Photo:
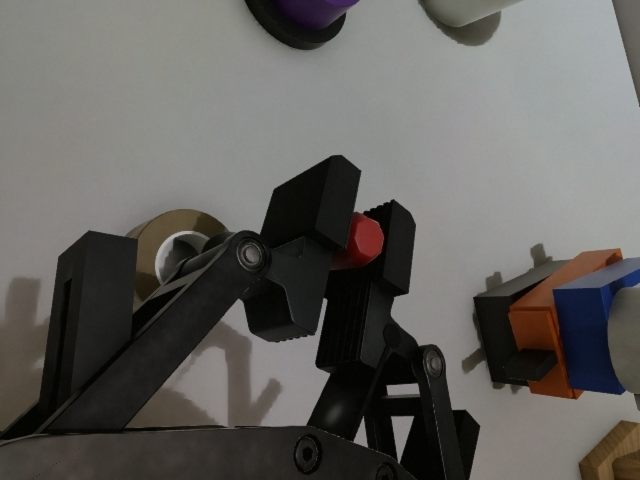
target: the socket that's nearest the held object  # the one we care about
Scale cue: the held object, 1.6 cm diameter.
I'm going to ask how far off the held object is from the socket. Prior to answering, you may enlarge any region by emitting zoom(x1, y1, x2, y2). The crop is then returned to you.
zoom(110, 190, 290, 370)
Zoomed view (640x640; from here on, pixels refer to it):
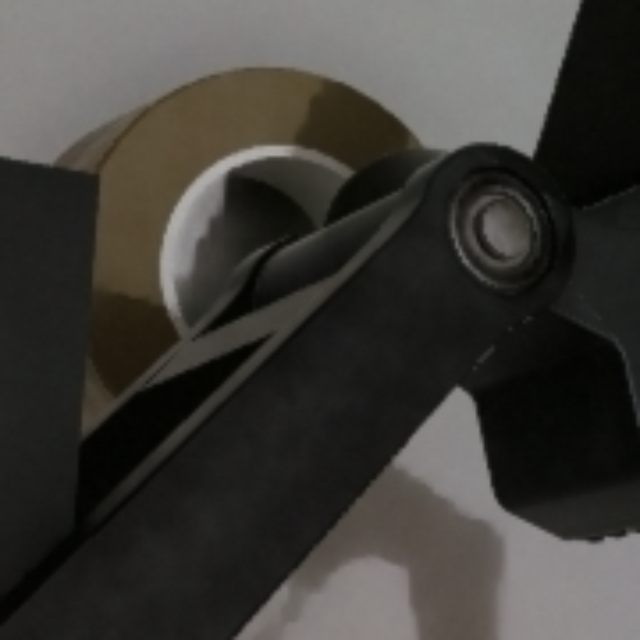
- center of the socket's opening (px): (286, 268)
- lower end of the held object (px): (413, 250)
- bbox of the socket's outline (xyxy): [173, 156, 390, 382]
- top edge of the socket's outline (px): (264, 157)
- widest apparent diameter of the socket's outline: 227 px
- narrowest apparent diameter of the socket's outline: 217 px
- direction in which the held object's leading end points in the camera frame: [-0.60, 0.11, 0.79]
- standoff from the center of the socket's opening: 0.16 cm
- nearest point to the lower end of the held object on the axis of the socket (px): (294, 267)
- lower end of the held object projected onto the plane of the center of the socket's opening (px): (404, 252)
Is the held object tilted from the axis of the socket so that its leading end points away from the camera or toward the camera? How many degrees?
0.0 degrees
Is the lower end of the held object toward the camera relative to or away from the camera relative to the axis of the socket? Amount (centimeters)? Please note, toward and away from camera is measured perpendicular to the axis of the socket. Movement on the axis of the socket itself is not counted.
away, 1.01 cm
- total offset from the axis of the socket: 1.01 cm
